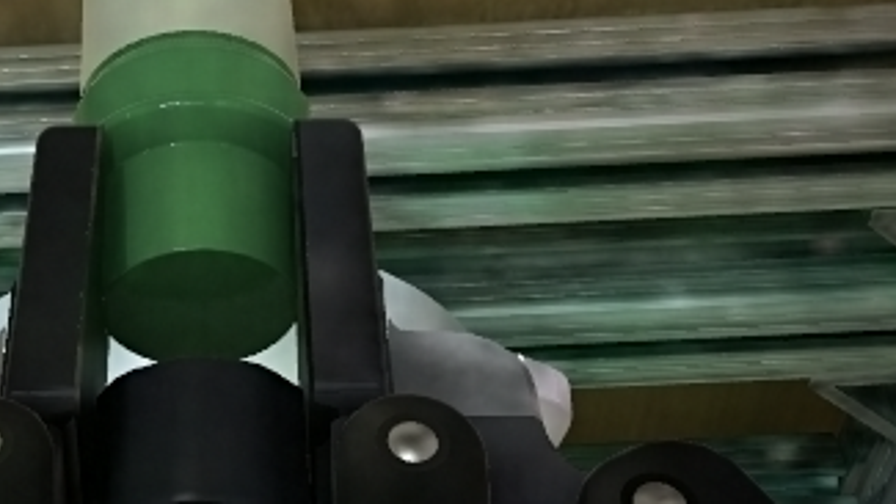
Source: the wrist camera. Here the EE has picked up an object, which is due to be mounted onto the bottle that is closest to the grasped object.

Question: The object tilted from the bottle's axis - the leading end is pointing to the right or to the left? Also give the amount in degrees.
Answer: Right, 1°

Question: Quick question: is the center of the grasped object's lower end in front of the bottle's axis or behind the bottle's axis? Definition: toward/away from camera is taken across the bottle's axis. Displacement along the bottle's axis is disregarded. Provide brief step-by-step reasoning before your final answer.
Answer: Leading end at [202, 422], bottle at [199, 310]
Gap along the axis ≈ 10.6 mm
Pushed straight on, it lands at [198, 329]
Its miss has a component of 18.3 px away from the viewer
Scale that way ≈ 5.83 px/mm
Offset = 18.3 / 5.83 = 3.1 mm
=> Behind

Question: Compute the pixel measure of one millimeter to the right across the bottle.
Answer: 10.1

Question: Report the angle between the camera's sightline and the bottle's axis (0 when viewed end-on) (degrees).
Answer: 55°

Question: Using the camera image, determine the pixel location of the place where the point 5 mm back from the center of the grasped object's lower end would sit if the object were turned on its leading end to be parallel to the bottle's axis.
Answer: [204, 470]
